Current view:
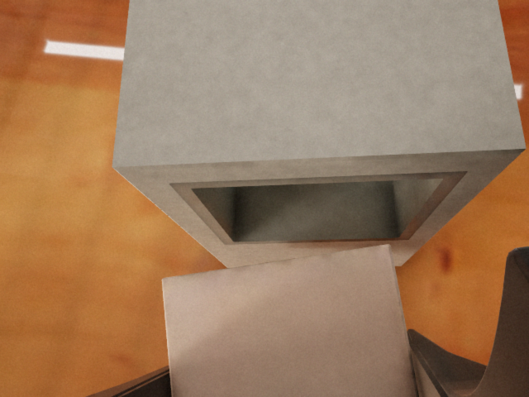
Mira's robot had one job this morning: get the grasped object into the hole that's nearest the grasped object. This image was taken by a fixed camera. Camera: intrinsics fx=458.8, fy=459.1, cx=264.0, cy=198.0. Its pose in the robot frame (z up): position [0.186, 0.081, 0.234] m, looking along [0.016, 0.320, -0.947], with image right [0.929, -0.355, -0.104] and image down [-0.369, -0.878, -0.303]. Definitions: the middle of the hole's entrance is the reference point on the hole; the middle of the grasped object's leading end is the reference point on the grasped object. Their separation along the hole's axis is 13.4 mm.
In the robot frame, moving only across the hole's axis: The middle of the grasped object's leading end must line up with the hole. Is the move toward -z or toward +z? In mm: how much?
5.2 mm +z

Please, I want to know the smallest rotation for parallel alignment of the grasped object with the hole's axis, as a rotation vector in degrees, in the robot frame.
[-6, 2, -7]

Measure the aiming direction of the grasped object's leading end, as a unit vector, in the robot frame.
[0.24, 0.96, 0.12]

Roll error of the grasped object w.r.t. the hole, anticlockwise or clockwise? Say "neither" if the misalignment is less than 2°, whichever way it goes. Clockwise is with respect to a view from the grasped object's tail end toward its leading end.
Anticlockwise

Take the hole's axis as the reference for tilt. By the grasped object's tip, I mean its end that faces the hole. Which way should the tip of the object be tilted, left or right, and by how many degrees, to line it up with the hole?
Right, 7 degrees

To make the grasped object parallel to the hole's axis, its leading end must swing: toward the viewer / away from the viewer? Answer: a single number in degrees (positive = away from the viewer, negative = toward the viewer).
7

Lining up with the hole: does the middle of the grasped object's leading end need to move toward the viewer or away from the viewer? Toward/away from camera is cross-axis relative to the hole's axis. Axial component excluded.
Toward

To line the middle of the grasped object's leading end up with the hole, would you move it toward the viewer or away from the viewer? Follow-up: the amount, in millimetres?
5.3 mm toward

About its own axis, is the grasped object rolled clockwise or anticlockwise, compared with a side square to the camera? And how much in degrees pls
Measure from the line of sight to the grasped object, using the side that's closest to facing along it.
11° anticlockwise

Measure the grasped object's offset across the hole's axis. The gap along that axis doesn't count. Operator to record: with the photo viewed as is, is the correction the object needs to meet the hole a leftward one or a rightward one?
Rightward

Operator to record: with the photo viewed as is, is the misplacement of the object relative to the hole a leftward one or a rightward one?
Leftward

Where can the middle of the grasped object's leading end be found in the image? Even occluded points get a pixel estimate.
(293, 264)

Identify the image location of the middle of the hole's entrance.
(314, 217)

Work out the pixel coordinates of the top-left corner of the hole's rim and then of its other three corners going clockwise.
(190, 188), (443, 178), (398, 237), (233, 242)

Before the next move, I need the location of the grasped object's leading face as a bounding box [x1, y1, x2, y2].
[160, 243, 390, 278]

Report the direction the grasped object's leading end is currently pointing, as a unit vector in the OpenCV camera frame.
[-0.13, -0.97, 0.20]

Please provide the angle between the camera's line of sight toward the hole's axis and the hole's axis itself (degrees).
75

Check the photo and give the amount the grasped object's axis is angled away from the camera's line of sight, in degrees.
87

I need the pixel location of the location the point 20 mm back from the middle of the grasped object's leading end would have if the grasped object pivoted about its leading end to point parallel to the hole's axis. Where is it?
(294, 332)

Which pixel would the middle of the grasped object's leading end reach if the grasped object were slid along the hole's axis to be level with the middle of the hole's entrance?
(292, 222)
